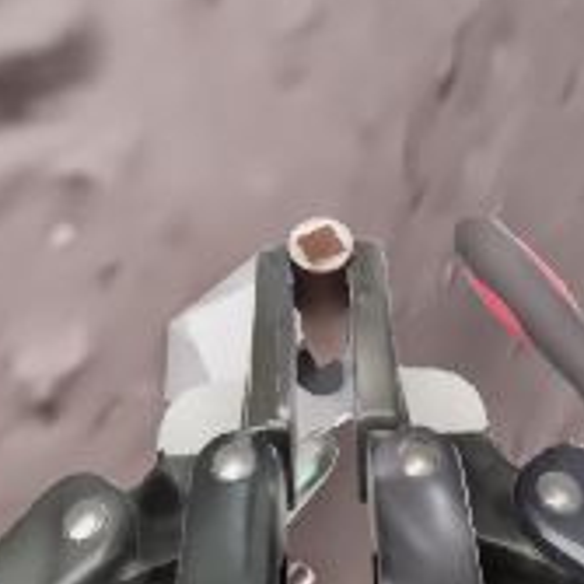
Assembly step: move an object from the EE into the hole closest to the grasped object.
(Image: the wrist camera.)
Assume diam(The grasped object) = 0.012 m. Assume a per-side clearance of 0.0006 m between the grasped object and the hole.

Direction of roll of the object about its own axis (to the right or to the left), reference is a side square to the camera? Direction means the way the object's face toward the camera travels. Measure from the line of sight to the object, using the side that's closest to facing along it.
Right
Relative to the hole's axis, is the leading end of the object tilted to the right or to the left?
Right
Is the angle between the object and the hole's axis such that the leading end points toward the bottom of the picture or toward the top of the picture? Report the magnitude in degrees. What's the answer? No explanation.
22° down
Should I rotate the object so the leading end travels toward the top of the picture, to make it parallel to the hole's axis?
Yes
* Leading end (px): (325, 349)
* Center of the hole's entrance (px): (322, 363)
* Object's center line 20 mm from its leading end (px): (322, 290)
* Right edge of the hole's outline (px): (353, 363)
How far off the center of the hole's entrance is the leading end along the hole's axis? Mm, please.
Hard to tell from nearly end-on: about 11 to 31 mm. A look from the side would help.
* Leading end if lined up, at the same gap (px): (327, 352)
